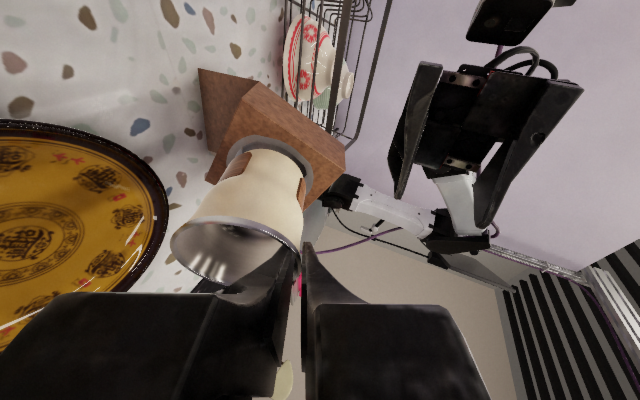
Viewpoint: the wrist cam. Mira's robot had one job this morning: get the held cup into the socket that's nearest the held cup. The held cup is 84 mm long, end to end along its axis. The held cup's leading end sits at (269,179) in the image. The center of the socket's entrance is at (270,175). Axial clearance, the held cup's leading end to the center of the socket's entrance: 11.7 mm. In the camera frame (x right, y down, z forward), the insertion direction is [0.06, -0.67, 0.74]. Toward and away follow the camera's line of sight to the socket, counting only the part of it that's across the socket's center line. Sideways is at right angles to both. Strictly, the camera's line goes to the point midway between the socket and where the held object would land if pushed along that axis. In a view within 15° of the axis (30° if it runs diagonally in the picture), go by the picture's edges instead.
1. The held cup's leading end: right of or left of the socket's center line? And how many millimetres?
0.3 mm right
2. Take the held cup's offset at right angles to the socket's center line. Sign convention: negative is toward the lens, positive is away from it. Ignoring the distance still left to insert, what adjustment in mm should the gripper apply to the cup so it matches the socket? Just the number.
4.1
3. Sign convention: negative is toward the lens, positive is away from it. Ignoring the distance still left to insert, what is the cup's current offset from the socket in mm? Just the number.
-4.1
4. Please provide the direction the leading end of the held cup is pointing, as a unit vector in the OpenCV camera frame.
[0.05, -0.68, 0.73]
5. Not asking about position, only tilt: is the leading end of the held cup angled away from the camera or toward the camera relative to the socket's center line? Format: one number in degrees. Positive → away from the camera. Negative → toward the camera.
0
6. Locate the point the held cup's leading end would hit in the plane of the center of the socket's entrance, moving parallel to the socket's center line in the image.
(272,172)
